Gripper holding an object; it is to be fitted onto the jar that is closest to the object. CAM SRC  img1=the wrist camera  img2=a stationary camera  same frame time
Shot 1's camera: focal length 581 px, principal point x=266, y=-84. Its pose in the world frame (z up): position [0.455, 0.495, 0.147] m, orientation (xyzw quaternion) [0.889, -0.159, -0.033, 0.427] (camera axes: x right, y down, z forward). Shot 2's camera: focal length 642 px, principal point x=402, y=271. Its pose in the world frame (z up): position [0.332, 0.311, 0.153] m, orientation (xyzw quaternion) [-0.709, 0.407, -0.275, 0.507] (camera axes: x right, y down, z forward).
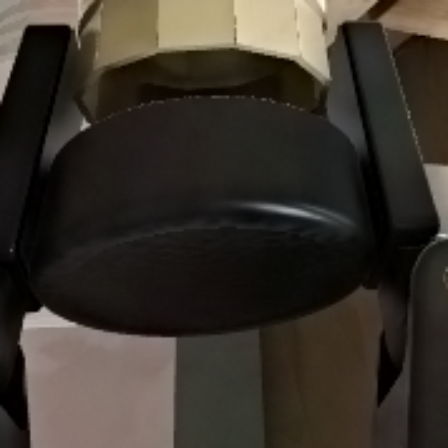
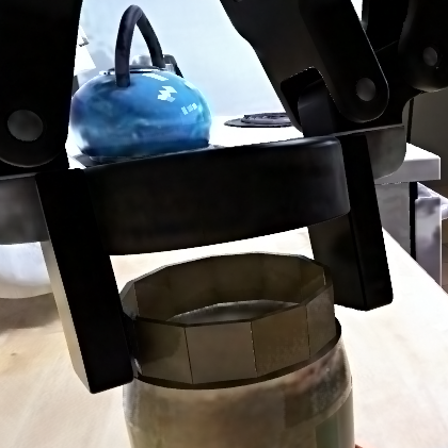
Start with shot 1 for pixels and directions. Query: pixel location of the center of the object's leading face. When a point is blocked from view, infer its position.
x=207, y=178
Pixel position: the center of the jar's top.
x=205, y=103
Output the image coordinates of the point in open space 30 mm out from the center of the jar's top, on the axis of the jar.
x=208, y=317
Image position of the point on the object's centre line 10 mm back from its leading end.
x=207, y=246
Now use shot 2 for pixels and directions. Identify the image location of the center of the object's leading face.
x=227, y=231
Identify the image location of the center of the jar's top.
x=228, y=283
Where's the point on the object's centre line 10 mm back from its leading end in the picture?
x=217, y=180
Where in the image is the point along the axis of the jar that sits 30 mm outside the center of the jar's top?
x=210, y=133
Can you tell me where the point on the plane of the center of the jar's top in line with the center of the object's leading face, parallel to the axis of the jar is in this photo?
x=233, y=286
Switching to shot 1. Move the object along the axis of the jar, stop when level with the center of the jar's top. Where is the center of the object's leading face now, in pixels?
x=206, y=108
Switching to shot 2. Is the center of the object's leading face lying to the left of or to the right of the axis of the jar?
Right
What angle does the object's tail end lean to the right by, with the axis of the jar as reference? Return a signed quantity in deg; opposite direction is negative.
-4
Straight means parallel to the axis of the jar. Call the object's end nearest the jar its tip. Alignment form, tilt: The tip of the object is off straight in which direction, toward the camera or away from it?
The tip is off straight by 8° toward the camera.
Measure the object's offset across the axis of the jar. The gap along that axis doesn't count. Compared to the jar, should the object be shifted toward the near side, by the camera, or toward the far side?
Toward the far side, 2.1 mm.
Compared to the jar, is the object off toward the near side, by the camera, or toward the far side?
Toward the near side, 2.1 mm.
